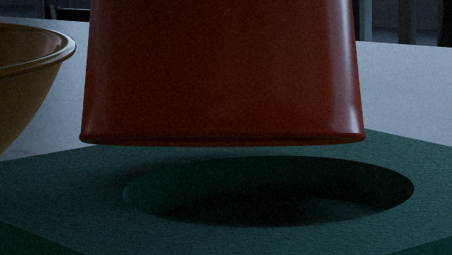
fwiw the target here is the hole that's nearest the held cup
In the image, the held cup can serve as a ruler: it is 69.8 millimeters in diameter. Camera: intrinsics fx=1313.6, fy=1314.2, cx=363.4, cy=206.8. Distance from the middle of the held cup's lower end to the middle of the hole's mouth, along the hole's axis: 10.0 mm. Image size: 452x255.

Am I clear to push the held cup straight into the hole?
Not yet. Tilt the held cup's back end 14 degrees towards the camera, pivoting on its lower end. Shift the held cup 11 mm right and 7 mm towards the camera. Then push it straight in.
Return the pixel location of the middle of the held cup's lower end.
(224, 142)
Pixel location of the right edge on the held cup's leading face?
(365, 141)
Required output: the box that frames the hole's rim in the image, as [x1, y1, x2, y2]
[123, 155, 414, 227]
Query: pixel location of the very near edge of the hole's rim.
(273, 227)
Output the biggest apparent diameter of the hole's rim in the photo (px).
291 px
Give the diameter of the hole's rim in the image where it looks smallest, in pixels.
71 px
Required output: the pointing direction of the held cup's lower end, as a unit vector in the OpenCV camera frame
[0.01, 1.00, 0.01]
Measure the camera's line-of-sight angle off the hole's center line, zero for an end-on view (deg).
76 degrees
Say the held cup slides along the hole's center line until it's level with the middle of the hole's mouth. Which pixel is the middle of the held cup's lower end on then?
(225, 181)
